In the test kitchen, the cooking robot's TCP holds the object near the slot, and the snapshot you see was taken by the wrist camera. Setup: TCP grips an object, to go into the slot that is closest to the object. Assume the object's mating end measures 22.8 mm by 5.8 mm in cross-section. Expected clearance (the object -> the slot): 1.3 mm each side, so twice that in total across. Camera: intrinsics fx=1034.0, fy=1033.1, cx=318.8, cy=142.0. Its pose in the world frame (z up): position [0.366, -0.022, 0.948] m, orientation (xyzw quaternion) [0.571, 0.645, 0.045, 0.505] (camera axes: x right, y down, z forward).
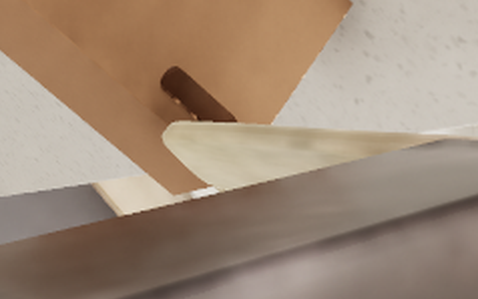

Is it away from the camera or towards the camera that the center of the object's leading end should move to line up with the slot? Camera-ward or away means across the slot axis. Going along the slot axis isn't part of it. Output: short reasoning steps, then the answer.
Leading end at (185, 153), slot at (199, 103)
Gap along the axis ≈ 6.3 mm
Pushed straight in, it lands at (174, 156)
Its miss has a component of 41.2 px towards the camera
Scale that way ≈ 3.38 px/mm
Offset = 41.2 / 3.38 = 12.2 mm
Answer: away
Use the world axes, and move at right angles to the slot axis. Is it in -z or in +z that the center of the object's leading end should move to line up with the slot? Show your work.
Move down in the image ≈ -11.2 mm, along [0.74, 0.55, 0.38]
Move away from the camera ≈ 12.2 mm, along [0.30, 0.22, -0.93]
z: -11.2 × 0.38 + 12.2 × -0.93 = -15.6 mm
Answer: -z
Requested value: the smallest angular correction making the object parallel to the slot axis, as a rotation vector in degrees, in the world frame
[-3, -3, 10]
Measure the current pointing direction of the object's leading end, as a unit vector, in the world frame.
[0.45, -0.89, -0.07]
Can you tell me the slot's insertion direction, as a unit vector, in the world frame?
[0.60, -0.80, 0.00]
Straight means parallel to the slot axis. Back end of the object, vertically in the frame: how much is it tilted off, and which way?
11°, down
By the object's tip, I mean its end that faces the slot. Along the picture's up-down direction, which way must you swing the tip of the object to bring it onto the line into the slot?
Downward
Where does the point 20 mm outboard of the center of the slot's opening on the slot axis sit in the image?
(234, 90)
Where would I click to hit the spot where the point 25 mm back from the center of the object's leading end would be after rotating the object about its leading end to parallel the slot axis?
(229, 140)
